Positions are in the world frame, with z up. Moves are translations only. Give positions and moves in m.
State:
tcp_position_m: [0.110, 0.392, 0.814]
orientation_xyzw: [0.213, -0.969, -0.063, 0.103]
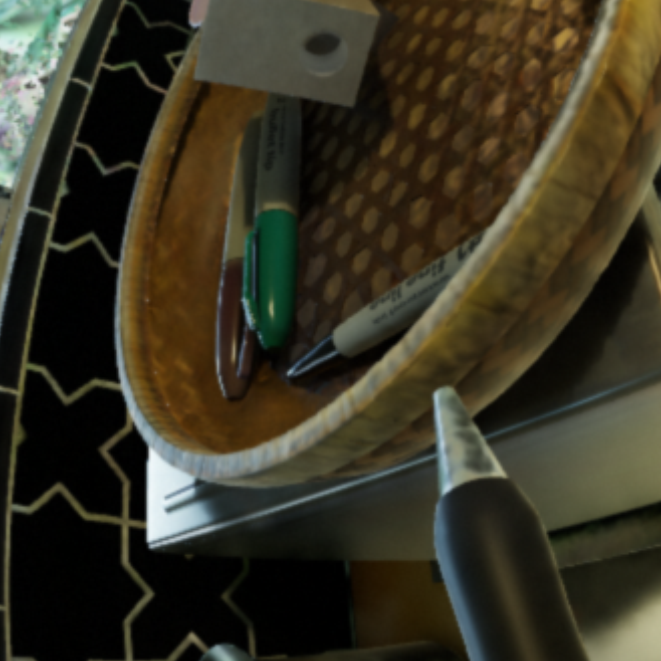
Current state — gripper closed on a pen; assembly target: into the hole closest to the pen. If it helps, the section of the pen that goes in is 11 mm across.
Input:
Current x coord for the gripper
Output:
0.110

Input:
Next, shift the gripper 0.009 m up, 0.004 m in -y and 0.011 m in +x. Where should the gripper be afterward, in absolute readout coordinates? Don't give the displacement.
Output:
[0.121, 0.388, 0.823]
